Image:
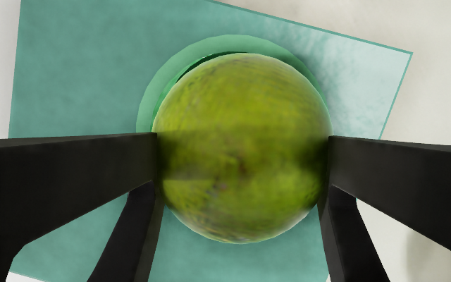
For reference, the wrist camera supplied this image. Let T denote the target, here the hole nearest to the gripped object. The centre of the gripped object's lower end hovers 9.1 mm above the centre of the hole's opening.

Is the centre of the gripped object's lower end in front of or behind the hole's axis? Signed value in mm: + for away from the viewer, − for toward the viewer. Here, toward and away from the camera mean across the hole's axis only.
-0.9
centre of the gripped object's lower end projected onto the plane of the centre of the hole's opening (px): [242, 139]
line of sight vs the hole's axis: 15°
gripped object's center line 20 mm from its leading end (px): [236, 170]
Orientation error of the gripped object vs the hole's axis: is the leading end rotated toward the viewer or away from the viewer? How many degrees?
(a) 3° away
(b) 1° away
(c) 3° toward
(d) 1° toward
a
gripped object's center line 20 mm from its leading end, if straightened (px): [235, 175]
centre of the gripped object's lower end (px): [241, 148]
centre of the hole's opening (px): [231, 139]
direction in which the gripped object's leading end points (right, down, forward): [0.09, -0.20, 0.98]
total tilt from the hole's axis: 3°
